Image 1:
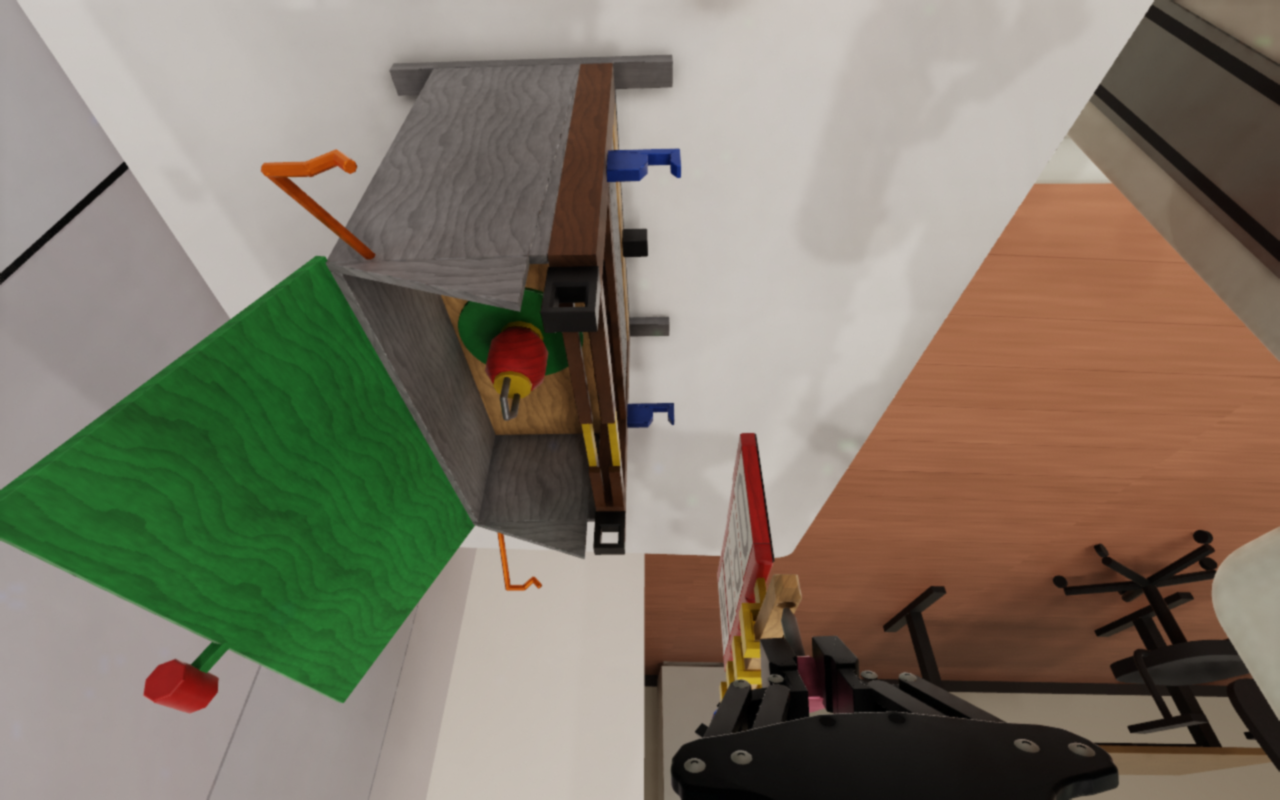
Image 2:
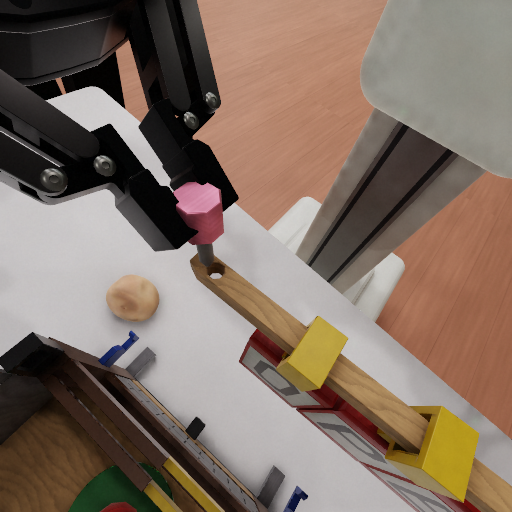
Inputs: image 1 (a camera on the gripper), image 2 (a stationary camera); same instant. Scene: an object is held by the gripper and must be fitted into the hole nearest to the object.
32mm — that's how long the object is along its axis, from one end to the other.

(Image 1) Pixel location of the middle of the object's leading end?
(786, 608)
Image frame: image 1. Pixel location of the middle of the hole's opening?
(786, 605)
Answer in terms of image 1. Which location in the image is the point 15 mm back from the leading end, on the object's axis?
(795, 651)
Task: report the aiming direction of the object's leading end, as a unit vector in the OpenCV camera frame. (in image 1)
[-0.03, -0.68, 0.73]
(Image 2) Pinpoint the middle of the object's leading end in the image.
(207, 264)
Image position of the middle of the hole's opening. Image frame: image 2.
(216, 270)
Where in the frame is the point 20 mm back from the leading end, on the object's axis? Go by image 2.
(201, 226)
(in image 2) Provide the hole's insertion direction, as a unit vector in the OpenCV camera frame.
[-0.14, 0.48, 0.86]
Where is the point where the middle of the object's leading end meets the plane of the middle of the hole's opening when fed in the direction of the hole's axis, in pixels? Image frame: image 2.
(208, 267)
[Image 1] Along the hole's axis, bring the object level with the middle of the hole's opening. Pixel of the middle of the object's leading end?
(785, 602)
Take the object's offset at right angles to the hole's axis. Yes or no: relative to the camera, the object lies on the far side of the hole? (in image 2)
Yes
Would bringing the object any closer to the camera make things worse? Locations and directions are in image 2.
No
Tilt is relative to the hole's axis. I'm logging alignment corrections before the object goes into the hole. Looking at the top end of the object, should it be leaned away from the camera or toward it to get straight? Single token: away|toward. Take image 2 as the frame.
toward
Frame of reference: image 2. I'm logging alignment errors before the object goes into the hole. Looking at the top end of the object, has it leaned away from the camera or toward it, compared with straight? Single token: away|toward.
away
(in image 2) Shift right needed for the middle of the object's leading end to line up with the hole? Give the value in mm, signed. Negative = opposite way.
2.9
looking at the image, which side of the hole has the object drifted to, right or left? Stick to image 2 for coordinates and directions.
left
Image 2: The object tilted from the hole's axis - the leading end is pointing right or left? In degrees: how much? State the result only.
5 deg right
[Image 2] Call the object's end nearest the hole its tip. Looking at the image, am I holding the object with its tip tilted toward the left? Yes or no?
No
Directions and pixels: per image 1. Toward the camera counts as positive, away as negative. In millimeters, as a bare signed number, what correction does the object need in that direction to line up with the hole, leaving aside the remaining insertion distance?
-3.2
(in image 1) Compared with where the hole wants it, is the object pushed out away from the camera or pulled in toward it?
Pulled in
